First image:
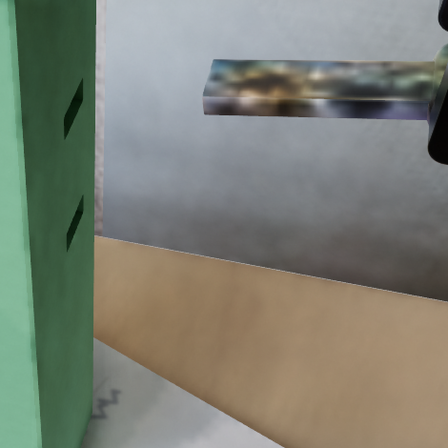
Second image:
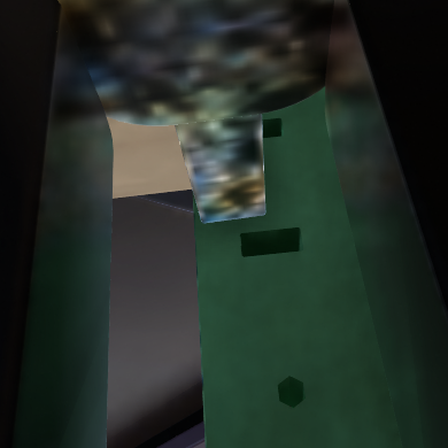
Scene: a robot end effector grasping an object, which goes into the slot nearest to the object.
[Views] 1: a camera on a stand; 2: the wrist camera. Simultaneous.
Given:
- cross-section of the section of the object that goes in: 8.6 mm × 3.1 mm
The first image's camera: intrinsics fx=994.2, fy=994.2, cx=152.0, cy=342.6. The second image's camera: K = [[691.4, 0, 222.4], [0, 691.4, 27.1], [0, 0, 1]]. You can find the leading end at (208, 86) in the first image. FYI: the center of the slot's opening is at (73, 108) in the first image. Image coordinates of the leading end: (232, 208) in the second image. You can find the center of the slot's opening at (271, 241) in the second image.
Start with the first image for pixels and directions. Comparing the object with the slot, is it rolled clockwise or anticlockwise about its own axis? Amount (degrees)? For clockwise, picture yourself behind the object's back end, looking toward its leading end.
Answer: Anticlockwise, 2°
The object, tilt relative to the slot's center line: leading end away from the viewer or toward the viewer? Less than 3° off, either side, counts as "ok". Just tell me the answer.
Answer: Away
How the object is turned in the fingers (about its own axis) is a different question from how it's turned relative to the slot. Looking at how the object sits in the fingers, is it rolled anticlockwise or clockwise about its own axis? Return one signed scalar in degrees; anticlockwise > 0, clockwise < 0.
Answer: +1
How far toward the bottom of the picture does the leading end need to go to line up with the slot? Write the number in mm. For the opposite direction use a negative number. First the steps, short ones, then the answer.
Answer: Leading end at (208, 86), slot at (73, 108)
Gap along the axis ≈ 17.3 mm
Pushed straight in, it lands at (83, 63)
Its miss has a component of 45.9 px toward the top of the picture
Scale that way ≈ 7.59 px/mm
Offset = 45.9 / 7.59 = 6.0 mm
Answer: +6.0
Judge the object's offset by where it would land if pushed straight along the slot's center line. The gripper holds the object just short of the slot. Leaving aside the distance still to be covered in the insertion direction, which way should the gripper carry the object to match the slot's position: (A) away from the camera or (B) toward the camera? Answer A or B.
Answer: B
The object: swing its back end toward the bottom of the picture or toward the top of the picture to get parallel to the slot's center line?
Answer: Down
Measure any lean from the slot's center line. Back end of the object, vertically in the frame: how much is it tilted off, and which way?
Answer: 9°, up
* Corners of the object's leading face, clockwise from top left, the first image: (213, 57), (215, 77), (203, 115), (201, 96)
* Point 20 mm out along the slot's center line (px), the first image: (218, 135)
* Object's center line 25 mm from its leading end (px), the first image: (400, 90)
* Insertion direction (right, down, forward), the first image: [-0.97, -0.21, 0.10]
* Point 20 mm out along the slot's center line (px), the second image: (267, 168)
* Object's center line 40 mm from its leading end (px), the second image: (209, 43)
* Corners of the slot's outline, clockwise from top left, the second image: (239, 233), (299, 227), (303, 250), (241, 257)
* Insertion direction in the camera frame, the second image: [0.07, 0.70, 0.71]
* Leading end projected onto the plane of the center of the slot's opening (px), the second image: (239, 268)
